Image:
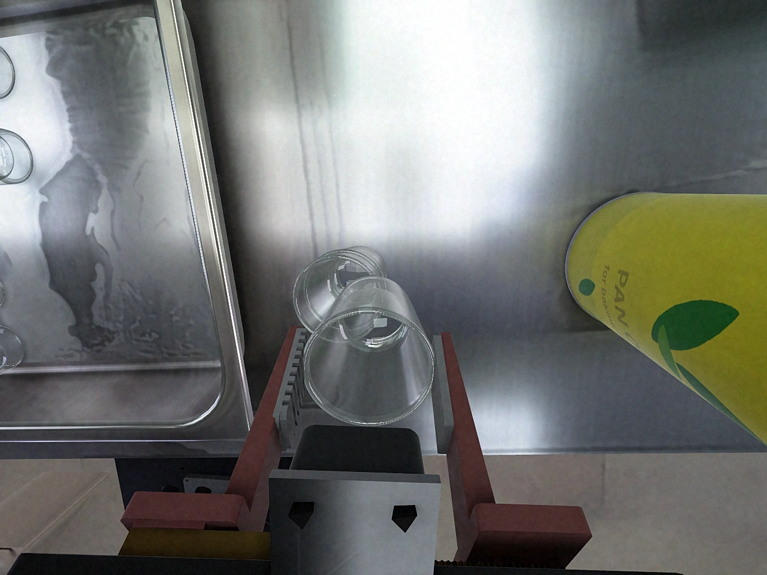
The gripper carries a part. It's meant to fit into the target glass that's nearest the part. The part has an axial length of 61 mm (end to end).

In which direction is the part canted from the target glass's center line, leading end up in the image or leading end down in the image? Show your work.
Leading end at [373, 310]
50 mm back along its center line: [369, 358]
If it were straight, that would be at [357, 347]
The difference has a component of 11.6 px down in the image
At about 2.29 px/mm, that's 11.6 / 2.29 = 5.1 mm
Its back end leans asin(5.1 / 50) = 6° that way, so its leading end points up in the image
Final answer: Up
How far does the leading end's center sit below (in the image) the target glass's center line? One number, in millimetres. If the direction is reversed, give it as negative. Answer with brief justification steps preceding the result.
Leading end at [373, 310], target glass at [337, 300]
Gap along the axis ≈ 11.2 mm
Pushed straight in, it lands at [376, 304]
Its miss has a component of 2.9 px down in the image
Scale that way ≈ 1.72 px/mm
Offset = 2.9 / 1.72 = 1.7 mm
Final answer: 1.7
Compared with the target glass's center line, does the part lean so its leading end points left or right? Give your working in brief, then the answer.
Leading end at [373, 310]
50 mm back along its center line: [369, 358]
If it were straight, that would be at [357, 347]
The difference has a component of 11.7 px right
At about 2.43 px/mm, that's 11.7 / 2.43 = 4.8 mm
Its back end leans asin(4.8 / 50) = 6° that way, so its leading end points left
Final answer: Left
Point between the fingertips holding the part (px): [369, 347]
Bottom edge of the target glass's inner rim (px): [338, 340]
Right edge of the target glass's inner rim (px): [379, 301]
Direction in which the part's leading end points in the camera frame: [0.01, -0.34, 0.94]
